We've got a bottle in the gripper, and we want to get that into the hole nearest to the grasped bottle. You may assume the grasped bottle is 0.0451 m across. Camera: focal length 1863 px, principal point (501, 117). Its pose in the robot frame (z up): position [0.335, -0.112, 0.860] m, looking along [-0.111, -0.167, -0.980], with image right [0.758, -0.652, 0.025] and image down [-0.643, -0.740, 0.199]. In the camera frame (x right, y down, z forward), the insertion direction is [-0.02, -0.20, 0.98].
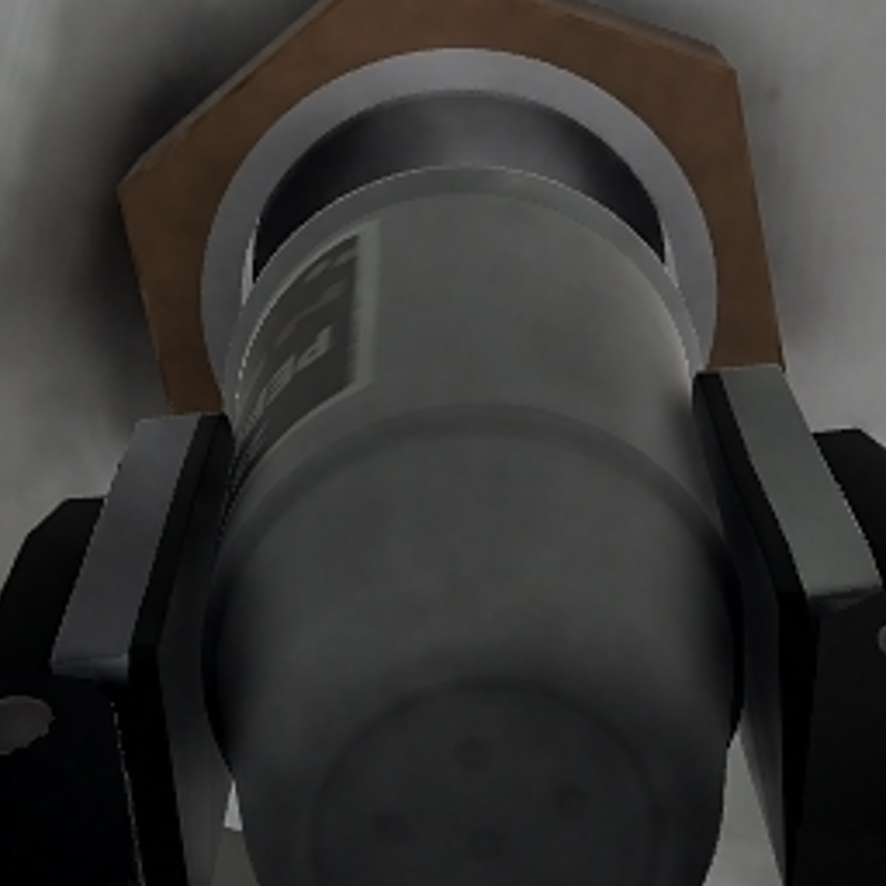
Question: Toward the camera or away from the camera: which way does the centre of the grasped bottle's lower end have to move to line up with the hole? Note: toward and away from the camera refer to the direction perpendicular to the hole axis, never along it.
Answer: Toward

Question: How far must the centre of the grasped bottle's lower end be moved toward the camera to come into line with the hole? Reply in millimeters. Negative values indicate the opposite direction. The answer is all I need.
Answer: 2.5

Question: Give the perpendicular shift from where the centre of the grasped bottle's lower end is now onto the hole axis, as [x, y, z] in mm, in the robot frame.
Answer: [1.4, 2.1, 0.0]

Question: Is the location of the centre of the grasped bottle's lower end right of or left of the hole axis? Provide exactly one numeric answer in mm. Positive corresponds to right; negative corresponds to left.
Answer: 0.3

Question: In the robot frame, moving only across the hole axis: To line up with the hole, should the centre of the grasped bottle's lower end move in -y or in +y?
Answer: +y

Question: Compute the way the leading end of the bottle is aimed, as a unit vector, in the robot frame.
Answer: [0.00, 0.01, -1.00]

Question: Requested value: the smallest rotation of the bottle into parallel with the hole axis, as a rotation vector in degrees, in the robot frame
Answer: [-1, 0, 0]

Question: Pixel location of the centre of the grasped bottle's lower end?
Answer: (464, 392)

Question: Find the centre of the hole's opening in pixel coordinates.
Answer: (460, 303)

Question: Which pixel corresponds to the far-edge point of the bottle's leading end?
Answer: (466, 611)

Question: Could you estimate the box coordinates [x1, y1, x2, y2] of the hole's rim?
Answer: [241, 88, 677, 507]

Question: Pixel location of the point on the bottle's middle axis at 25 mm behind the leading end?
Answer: (468, 500)

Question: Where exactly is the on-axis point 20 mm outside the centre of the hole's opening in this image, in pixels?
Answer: (460, 365)

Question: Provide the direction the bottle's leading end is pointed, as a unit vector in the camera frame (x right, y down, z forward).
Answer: [-0.03, -0.21, 0.98]

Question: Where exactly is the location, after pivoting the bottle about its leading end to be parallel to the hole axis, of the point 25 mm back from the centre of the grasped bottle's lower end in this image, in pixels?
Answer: (465, 497)

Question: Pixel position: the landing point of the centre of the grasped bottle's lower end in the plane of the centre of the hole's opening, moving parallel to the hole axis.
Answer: (463, 325)
